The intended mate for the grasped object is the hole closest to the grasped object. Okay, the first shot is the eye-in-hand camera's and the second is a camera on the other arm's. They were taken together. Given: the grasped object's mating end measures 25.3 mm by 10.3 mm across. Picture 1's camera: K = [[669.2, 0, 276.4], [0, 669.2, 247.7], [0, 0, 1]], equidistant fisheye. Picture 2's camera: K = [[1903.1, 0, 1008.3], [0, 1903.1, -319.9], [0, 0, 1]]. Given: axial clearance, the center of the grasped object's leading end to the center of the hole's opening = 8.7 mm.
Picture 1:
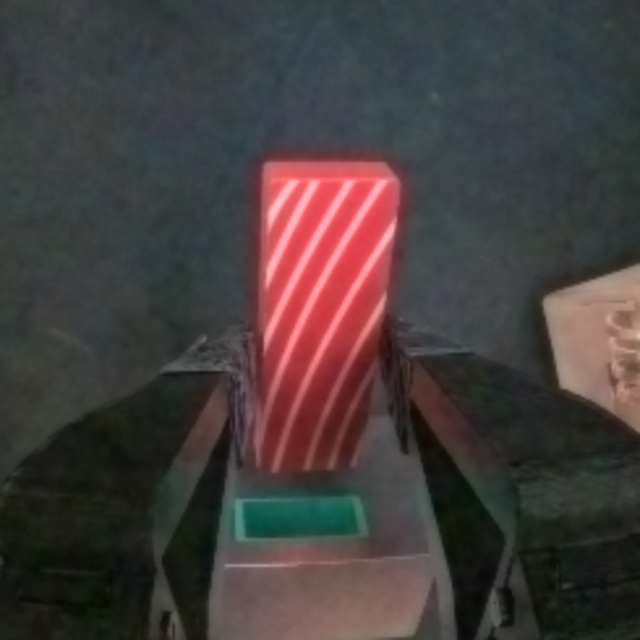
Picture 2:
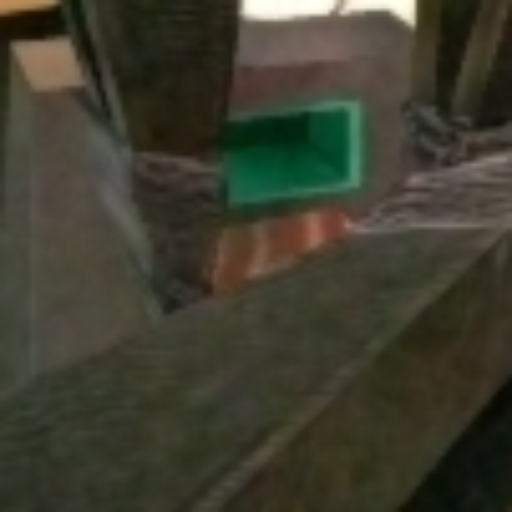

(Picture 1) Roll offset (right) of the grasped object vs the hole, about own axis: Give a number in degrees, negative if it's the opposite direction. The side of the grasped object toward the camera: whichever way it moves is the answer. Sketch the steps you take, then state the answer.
Across its leading end, its midline runs from [256, 459] to [356, 453]
Matched to the hole, that would run from [255, 458] to [356, 455]
So it's rolled about 2° right
So: 2

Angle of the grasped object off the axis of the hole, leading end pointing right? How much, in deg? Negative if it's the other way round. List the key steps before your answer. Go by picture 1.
Leading end at [306, 457]
50 mm back along its center line: [322, 284]
If it were straight, that would be at [321, 278]
The difference has a component of 1.0 px right
At about 4.8 px/mm, that's 1.0 / 4.8 = 0.2 mm
Its back end leans asin(0.2 / 50) = 0° that way
So: 0

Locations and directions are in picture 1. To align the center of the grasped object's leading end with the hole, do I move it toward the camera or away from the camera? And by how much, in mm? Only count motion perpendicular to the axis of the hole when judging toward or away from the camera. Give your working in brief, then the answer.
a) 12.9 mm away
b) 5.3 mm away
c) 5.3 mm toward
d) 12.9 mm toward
Picture 1: leading end at [306, 457], hole at [300, 518]
Picture 2: leading end at [252, 255], hole at [258, 156]
Let g be the gap along the axis, d the offset away from picture 1's camera, and s the offset to the right in picture 1
s ≈ 0.2 mm
In picture 1 it looks 15.5 mm out along the axis: 0.68 g + 0.73 d = 15.5
In picture 2 it looks -9.2 mm across the axis (right is positive): -0.7 d - 0.72 s = -9.2
Solving: g = 8.9 mm, d = 12.9 mm
So: d

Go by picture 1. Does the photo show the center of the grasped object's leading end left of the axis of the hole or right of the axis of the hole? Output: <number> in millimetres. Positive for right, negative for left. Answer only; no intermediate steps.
0.2

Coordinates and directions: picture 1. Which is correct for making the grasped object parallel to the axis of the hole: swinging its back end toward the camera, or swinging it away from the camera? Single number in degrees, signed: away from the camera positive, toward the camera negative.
3

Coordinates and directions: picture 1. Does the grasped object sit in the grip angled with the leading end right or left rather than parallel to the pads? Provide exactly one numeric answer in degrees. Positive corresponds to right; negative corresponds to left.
-5
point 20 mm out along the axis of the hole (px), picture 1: [305, 458]
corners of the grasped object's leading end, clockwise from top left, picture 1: [254, 445], [352, 439], [360, 468], [258, 474]
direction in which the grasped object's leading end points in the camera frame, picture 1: [-0.04, 0.89, 0.46]
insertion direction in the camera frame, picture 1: [-0.04, 0.91, 0.41]
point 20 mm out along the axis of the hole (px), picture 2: [284, 188]
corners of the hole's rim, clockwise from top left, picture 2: [164, 128], [348, 107], [347, 182], [164, 208]
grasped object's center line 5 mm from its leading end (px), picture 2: [259, 263]
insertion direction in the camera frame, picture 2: [-0.53, -0.03, 0.85]
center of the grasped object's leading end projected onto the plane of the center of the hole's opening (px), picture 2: [242, 240]
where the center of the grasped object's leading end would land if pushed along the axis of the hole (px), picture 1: [304, 481]
